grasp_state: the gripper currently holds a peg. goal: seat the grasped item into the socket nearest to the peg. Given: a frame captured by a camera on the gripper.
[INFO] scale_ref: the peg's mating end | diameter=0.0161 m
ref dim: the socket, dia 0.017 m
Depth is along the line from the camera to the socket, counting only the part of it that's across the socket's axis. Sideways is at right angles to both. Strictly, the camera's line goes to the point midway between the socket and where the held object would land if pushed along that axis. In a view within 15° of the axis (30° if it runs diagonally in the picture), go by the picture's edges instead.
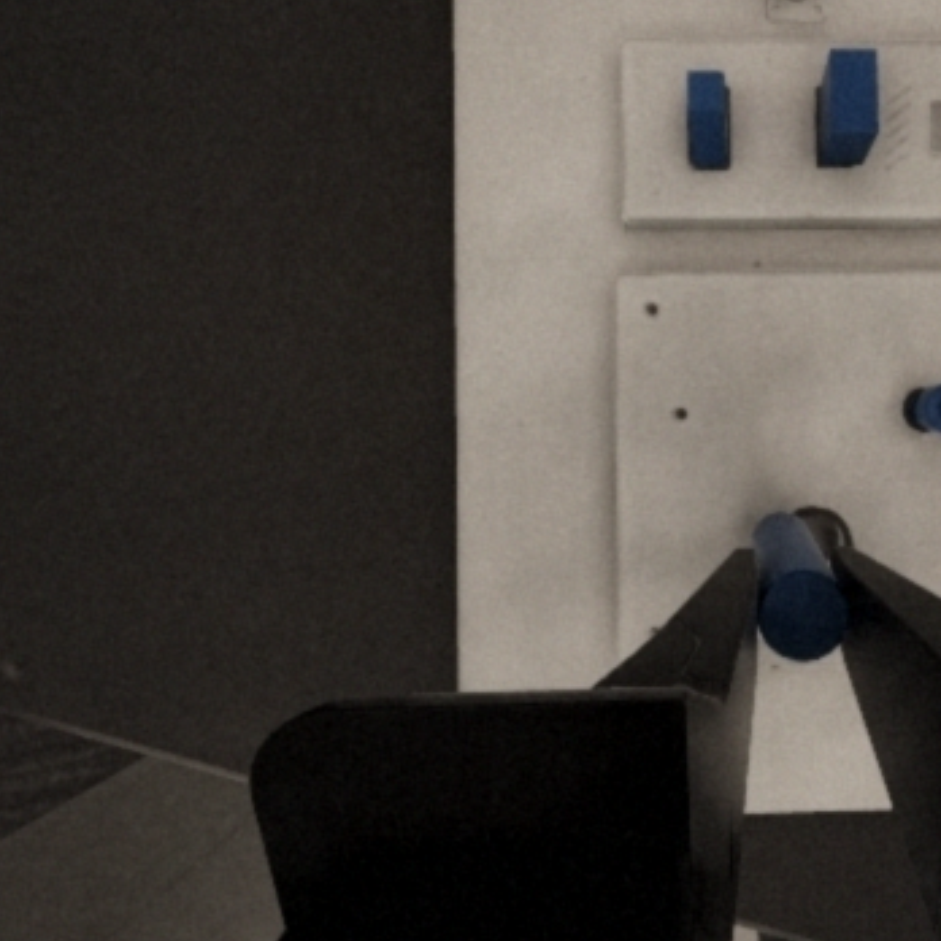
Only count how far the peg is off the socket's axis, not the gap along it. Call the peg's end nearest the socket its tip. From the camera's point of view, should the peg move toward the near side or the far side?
Toward the far side.
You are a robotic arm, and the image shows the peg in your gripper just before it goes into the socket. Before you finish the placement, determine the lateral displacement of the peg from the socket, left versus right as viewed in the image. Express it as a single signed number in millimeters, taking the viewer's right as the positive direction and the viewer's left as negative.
-7.8 mm
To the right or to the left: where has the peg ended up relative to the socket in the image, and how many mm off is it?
To the left, 7.8 mm
